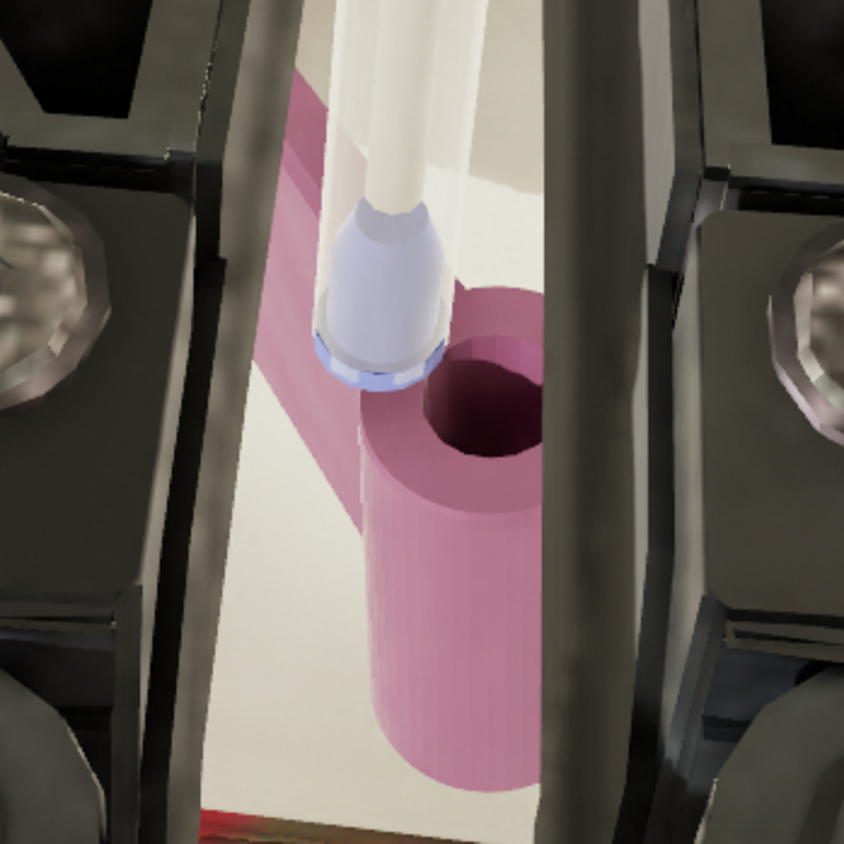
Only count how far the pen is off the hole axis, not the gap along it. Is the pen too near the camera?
Yes

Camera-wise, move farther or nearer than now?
Farther

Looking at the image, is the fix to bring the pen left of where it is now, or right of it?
The fix is to bring it right.

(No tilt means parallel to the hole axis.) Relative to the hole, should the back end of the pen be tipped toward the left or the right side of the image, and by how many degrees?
Toward the left side, 5 degrees
